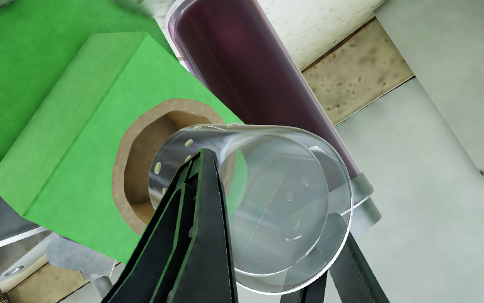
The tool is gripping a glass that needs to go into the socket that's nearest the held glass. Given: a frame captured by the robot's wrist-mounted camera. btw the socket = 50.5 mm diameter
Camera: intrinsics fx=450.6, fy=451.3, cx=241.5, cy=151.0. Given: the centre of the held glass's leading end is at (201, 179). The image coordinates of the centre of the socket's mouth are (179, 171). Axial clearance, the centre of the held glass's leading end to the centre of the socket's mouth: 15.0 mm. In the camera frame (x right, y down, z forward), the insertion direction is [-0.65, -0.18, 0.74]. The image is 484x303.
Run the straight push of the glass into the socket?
No. Swing the glass's back end 14° farther from the camera, pivoting on its leading end. Then slide it straight in.
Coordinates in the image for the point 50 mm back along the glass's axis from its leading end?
(268, 205)
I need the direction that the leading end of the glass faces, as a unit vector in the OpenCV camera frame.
[-0.47, -0.10, 0.88]
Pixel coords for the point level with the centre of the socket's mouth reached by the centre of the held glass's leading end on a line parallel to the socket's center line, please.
(179, 171)
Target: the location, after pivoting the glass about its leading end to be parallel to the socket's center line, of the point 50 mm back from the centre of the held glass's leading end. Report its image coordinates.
(296, 215)
